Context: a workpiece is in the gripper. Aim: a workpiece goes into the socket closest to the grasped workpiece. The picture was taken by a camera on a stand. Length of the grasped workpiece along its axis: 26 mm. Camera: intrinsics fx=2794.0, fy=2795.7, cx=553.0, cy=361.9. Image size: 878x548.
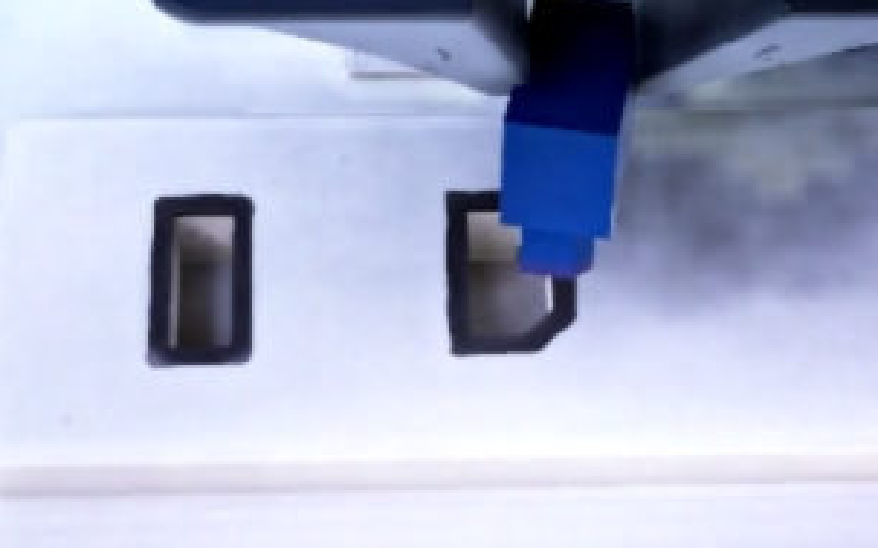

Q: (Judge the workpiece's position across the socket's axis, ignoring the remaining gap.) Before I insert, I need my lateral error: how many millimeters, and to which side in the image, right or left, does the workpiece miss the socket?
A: 6 mm, right

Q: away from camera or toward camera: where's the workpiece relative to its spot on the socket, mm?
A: toward camera, 5 mm

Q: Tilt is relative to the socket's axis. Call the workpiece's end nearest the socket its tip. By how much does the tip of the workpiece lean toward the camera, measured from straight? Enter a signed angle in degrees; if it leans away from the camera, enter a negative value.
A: 7.7°

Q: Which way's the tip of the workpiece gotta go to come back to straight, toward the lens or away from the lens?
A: Away

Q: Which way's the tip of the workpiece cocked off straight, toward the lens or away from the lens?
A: Toward
